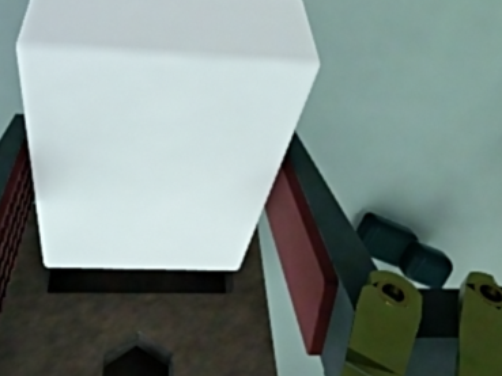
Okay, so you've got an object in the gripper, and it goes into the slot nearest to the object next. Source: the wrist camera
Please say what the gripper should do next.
It's lined up and straight, so push it straight in.
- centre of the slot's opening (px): (141, 255)
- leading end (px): (144, 235)
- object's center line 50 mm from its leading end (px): (155, 154)
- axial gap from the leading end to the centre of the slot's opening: 16 mm
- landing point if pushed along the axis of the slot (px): (141, 254)
